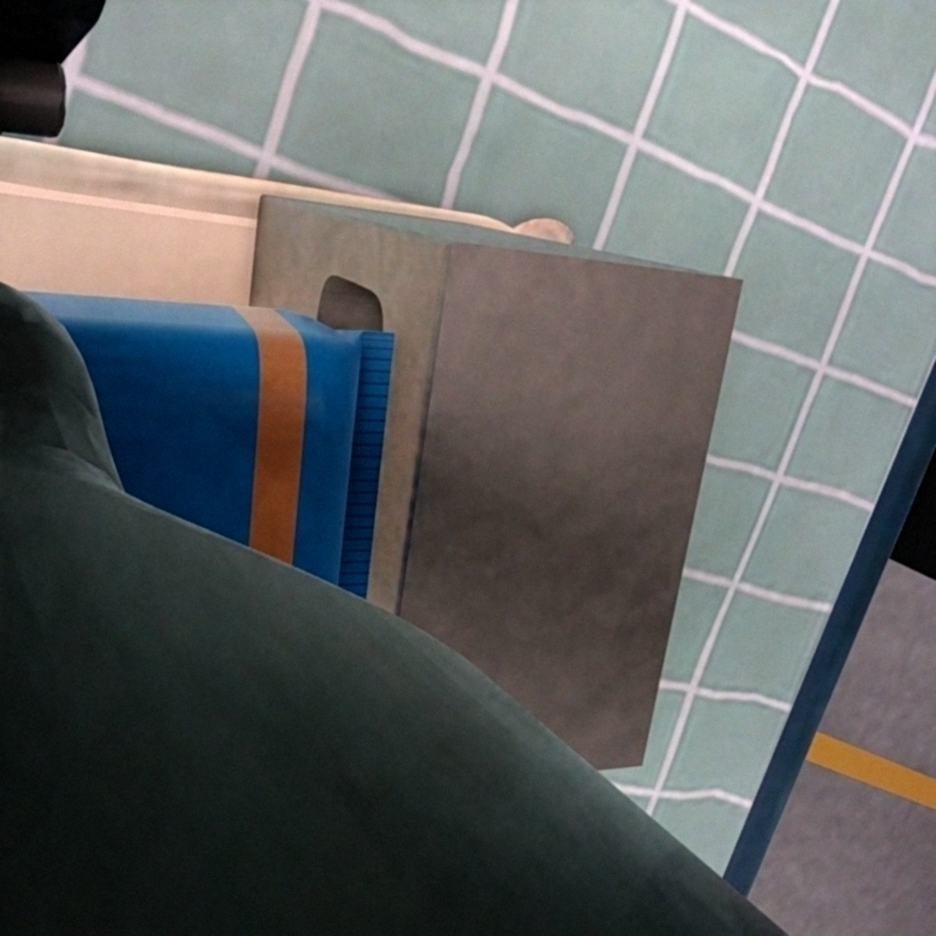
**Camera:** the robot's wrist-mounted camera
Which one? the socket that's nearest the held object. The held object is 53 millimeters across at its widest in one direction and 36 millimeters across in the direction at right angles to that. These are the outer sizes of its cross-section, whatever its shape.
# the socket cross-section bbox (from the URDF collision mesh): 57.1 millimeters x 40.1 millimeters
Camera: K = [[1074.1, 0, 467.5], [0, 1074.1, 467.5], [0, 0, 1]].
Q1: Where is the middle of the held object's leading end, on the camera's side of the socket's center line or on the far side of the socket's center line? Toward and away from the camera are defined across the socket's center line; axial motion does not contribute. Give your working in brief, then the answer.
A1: Leading end at [377, 491], socket at [334, 432]
Gap along the axis ≈ 4.3 mm
Pushed straight in, it lands at [402, 492]
Its miss has a component of 69.3 px towards the camera
Scale that way ≈ 1.95 px/mm
Offset = 69.3 / 1.95 = 35.5 mm
Final answer: camera's side
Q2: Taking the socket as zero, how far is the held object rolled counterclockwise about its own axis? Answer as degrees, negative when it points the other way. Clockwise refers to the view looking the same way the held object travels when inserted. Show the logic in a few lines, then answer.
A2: Across its leading end, its midline runs from [362, 627] to [392, 345]
Matched to the socket, that would run from [363, 628] to [392, 345]
So it's rolled about 1° clockwise
Final answer: -1
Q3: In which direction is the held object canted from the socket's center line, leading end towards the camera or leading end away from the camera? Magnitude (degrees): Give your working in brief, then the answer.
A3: If it were straight, the held object would be seen about 69° from end-on
It's seen about 73° from end-on
Its tail end leans 73 - 69 = 4° away from the camera, so its leading end points towards the camera
Final answer: towards, 4°
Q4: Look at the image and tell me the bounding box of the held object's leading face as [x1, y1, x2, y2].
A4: [362, 345, 393, 628]
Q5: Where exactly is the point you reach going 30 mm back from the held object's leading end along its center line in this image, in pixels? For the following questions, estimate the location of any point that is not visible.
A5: [183, 490]
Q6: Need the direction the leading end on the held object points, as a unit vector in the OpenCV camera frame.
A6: [0.93, 0.02, 0.37]
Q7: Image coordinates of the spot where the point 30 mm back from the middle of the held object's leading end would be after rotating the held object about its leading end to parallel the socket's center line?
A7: [185, 487]
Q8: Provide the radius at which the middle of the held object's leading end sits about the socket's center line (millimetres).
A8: 37.0 mm
